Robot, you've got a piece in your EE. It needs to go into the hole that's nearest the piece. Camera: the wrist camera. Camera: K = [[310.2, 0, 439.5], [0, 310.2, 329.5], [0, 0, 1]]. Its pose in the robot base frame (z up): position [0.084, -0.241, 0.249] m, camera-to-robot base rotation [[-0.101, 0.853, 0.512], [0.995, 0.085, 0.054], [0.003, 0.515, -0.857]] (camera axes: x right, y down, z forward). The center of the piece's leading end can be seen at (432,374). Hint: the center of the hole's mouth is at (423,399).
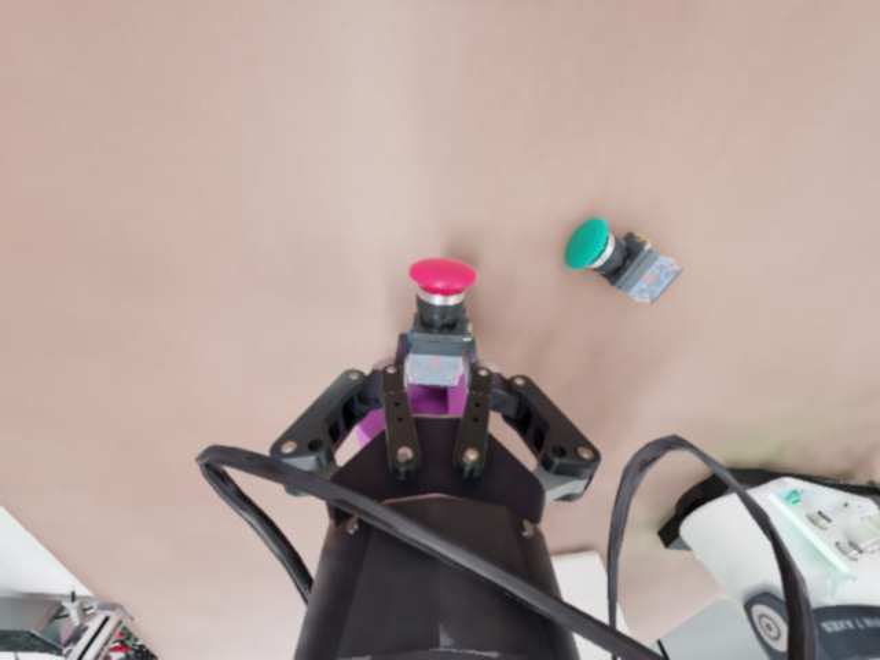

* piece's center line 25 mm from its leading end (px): (435,344)
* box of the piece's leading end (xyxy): [408, 360, 456, 389]
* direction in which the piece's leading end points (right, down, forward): [-0.09, 0.86, 0.51]
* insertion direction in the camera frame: [-0.10, 0.85, 0.51]
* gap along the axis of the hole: 34 mm

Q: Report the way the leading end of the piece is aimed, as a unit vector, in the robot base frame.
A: [1.00, 0.01, 0.00]

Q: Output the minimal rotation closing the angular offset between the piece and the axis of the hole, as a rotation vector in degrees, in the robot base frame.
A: [0, 0, -1]

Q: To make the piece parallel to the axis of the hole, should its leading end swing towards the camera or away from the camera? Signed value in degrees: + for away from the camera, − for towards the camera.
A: 0

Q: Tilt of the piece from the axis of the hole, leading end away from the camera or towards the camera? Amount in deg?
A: 0°

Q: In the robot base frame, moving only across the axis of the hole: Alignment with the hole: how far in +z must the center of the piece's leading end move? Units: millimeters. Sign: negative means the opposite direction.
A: -10

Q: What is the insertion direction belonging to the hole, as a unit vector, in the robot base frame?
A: [1.00, 0.00, 0.00]

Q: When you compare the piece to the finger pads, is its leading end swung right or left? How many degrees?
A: 3° left

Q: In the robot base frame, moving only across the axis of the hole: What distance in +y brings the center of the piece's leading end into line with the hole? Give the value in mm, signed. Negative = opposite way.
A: -4

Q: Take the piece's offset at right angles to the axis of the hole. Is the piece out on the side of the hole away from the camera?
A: No

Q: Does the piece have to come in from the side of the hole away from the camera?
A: No

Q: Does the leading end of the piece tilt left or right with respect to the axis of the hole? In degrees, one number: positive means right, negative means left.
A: 1
